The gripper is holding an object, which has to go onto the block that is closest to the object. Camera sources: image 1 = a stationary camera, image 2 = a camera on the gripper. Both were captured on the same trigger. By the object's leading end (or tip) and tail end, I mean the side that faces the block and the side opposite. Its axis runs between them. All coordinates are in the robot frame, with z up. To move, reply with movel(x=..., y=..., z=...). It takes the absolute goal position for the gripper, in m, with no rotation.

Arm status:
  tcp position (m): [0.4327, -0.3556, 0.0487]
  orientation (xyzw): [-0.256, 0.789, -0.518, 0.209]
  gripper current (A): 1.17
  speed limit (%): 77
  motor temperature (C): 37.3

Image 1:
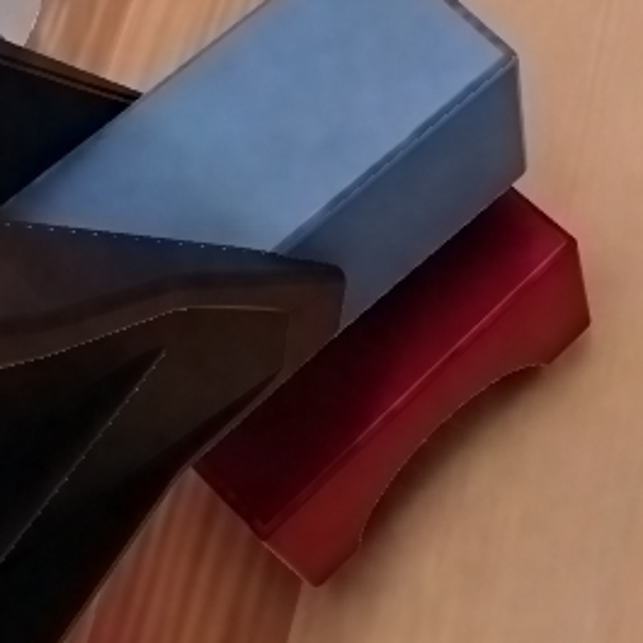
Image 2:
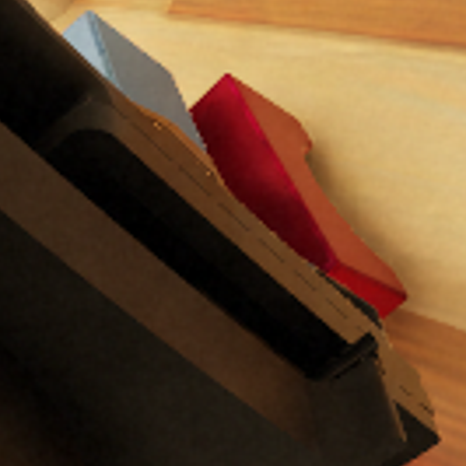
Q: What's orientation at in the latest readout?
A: [-0.256, 0.789, -0.518, 0.209]
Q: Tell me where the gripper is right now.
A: [0.4327, -0.3556, 0.0487]
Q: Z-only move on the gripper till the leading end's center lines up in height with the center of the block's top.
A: movel(x=0.4327, y=-0.3556, z=0.0359)
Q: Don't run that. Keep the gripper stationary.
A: movel(x=0.4327, y=-0.3556, z=0.0487)
